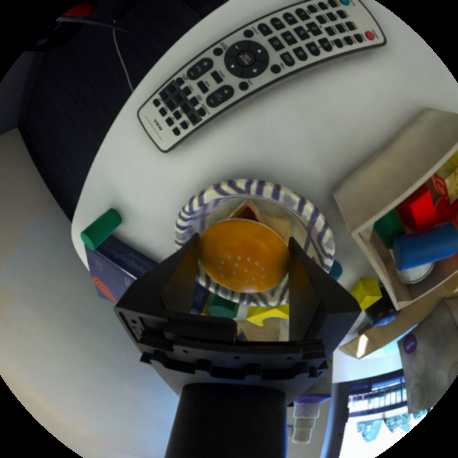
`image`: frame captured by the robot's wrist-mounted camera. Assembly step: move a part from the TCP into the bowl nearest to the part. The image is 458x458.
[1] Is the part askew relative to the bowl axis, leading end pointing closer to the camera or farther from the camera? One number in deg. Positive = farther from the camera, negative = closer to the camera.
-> -1

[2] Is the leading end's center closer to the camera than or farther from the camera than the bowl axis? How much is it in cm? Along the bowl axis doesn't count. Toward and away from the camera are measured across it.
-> Closer, 1.65 cm

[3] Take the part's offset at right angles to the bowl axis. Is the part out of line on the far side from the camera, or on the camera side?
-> On the camera side, 16.5 mm.

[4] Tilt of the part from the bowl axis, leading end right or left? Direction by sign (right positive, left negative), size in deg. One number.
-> -1

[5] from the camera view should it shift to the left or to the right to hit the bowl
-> to the right

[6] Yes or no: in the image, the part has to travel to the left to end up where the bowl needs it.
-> No
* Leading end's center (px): (243, 255)
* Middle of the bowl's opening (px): (249, 262)
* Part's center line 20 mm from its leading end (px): (238, 273)
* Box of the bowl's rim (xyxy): [181, 193, 324, 302]
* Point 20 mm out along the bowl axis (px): (244, 279)
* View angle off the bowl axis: 46 degrees
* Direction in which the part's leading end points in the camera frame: [0.24, -0.59, 0.77]
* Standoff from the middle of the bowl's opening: 0.96 cm
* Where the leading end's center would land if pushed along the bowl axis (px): (246, 247)
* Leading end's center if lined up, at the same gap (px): (247, 269)
